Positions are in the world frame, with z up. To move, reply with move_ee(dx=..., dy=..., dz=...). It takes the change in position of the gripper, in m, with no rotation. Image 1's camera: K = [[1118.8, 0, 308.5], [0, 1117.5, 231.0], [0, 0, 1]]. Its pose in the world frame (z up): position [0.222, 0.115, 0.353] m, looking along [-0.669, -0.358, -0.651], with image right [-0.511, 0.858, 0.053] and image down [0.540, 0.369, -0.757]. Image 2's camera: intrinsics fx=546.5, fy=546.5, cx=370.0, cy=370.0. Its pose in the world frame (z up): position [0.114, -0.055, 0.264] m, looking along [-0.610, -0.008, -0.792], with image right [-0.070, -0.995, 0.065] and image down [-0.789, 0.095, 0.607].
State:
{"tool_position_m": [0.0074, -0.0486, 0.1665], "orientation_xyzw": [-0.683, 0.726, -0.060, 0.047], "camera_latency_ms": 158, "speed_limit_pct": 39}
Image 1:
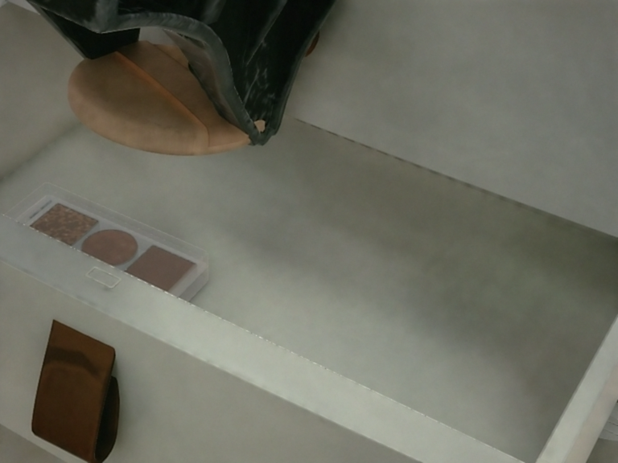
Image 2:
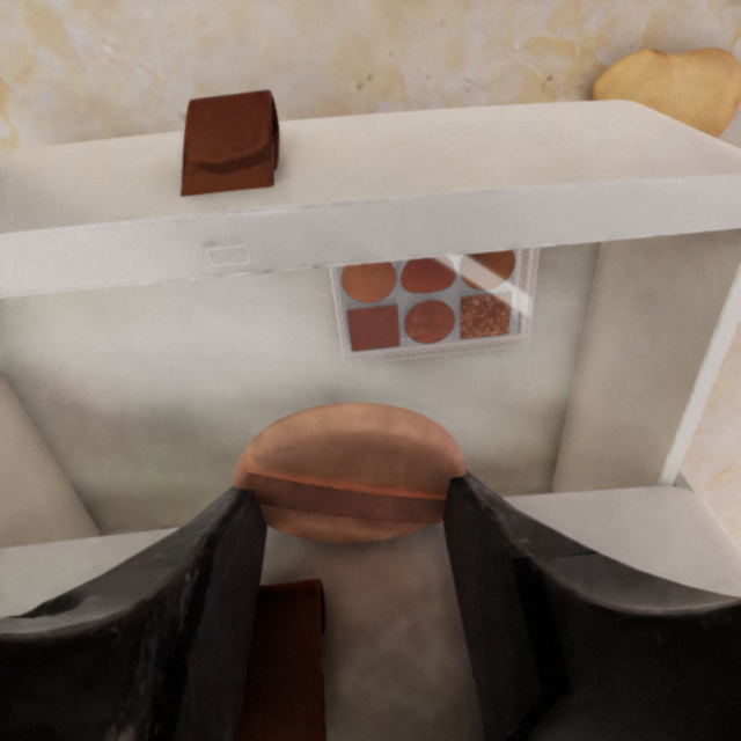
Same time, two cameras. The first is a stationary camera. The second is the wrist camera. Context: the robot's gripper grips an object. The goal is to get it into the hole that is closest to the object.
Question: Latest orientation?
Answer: [-0.683, 0.726, -0.060, 0.047]
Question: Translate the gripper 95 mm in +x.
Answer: move_ee(dx=0.0950, dy=0.0000, dz=0.0000)
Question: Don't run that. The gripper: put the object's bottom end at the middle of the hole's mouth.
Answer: move_ee(dx=0.0092, dy=0.0209, dz=-0.0118)
